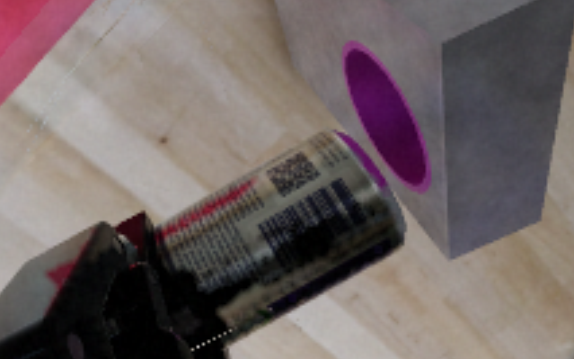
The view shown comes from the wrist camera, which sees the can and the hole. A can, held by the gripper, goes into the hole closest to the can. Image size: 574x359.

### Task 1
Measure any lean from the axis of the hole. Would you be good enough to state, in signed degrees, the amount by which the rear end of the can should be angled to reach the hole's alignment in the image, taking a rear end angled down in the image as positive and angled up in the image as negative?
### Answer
-5°

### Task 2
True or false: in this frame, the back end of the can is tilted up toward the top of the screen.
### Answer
False

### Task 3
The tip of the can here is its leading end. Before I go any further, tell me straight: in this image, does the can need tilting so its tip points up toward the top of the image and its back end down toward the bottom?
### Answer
No

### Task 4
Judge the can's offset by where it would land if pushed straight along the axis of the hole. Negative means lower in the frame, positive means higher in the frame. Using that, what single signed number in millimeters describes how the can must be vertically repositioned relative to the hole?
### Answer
+20.2 mm

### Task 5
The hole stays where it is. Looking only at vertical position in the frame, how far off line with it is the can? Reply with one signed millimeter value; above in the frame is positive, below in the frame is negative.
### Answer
-20.2 mm
